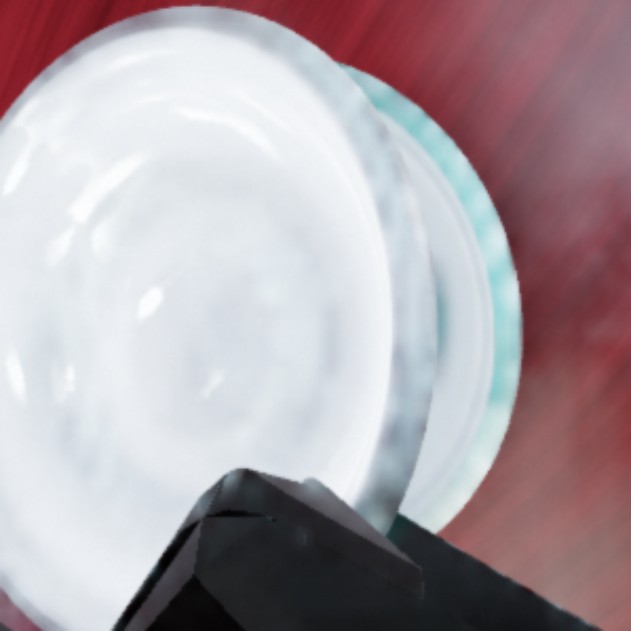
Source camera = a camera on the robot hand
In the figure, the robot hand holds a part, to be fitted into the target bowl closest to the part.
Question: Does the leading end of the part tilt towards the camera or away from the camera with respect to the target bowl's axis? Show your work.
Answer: Leading end at [194, 342]
30 mm back along its center line: [127, 337]
If it were straight, that would be at [124, 360]
The difference has a component of 5.8 px towards the camera
At about 2.38 px/mm, that's 5.8 / 2.38 = 2.4 mm
Its rear end leans asin(2.4 / 30) = 5° that way, so its leading end points away from the camera
=> Away

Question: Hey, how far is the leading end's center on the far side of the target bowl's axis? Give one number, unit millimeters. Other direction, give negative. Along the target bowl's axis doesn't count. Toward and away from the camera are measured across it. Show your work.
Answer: Leading end at [194, 342], target bowl at [238, 329]
Gap along the axis ≈ 21.2 mm
Pushed straight in, it lands at [234, 332]
Its miss has a component of 4.2 px away from the camera
Scale that way ≈ 2.32 px/mm
Offset = 4.2 / 2.32 = 1.8 mm
=> 1.8

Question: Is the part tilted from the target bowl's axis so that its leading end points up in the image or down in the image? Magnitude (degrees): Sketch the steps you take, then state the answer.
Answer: Leading end at [194, 342]
30 mm back along its center line: [127, 337]
If it were straight, that would be at [124, 360]
The difference has a component of 21.5 px up in the image
At about 3.62 px/mm, that's 21.5 / 3.62 = 5.9 mm
Its rear end leans asin(5.9 / 30) = 11° that way, so its leading end points down in the image
=> Down, 11°

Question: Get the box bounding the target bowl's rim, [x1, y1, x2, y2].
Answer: [78, 75, 492, 560]

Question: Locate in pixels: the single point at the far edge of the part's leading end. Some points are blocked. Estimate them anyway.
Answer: [86, 367]

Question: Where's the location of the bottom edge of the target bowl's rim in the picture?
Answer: [294, 562]

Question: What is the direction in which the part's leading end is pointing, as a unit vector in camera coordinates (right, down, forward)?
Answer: [0.58, 0.05, 0.82]

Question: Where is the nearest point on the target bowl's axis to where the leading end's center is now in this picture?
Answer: [198, 339]

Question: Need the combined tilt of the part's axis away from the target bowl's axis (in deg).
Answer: 12°
